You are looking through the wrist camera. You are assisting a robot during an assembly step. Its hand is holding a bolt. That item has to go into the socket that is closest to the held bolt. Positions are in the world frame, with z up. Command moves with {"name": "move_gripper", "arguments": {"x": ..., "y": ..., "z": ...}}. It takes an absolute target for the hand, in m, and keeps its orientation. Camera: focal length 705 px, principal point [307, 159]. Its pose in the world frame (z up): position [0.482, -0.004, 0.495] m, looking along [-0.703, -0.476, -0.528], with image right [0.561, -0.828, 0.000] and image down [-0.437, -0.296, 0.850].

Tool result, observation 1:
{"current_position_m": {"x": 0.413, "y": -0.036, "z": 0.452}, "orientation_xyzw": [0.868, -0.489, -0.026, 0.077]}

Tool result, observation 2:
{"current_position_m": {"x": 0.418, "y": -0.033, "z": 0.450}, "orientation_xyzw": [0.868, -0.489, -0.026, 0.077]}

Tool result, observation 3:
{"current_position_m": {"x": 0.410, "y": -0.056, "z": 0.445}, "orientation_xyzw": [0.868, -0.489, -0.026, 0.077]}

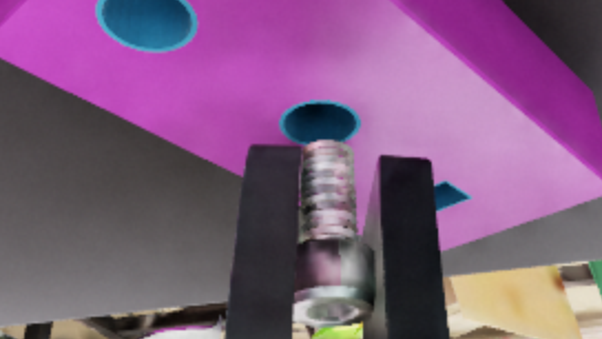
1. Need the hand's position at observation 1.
{"x": 0.413, "y": -0.036, "z": 0.452}
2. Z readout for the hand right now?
0.445 m
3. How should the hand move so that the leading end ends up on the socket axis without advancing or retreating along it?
{"name": "move_gripper", "arguments": {"x": 0.403, "y": -0.060, "z": 0.445}}
